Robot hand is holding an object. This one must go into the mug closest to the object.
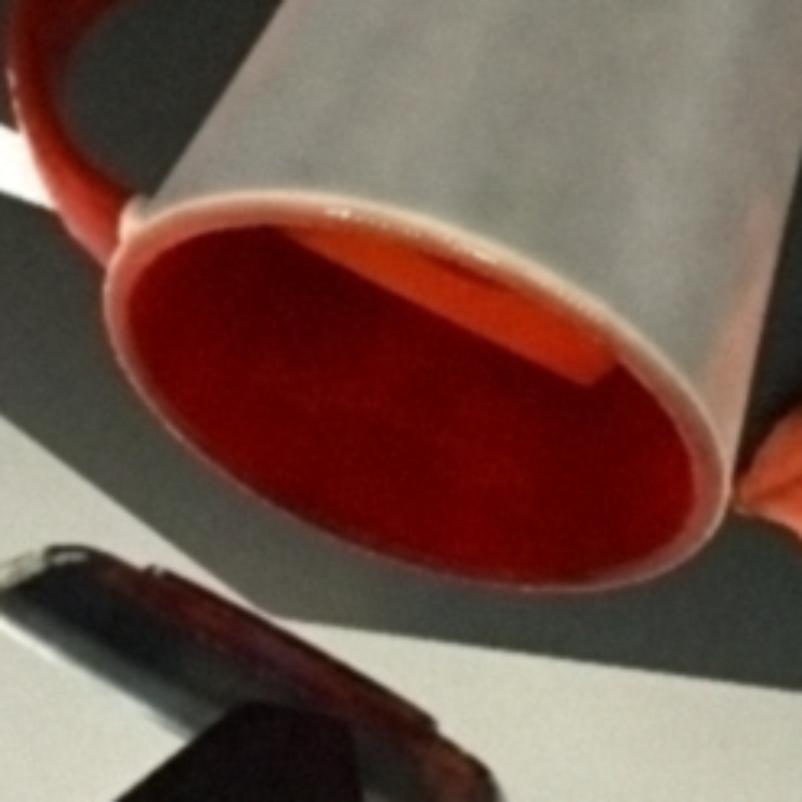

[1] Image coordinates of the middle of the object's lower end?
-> (294, 643)
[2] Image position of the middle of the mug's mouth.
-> (391, 445)
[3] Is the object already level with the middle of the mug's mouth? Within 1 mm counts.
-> No
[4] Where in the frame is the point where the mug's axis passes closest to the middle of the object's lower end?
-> (308, 641)
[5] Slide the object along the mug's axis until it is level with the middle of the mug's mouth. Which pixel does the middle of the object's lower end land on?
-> (375, 452)
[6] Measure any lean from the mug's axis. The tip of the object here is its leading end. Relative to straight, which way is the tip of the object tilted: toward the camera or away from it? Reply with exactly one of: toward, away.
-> toward
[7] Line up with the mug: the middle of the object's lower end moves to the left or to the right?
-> Right
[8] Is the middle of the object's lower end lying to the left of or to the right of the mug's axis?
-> Left
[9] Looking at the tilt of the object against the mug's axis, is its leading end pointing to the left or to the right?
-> Right
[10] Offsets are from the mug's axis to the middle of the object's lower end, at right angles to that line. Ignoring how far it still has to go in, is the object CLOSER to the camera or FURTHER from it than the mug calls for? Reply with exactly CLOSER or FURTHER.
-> FURTHER
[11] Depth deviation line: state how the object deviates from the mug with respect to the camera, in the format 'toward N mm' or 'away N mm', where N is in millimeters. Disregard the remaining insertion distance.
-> away 4 mm
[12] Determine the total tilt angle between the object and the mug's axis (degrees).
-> 13°
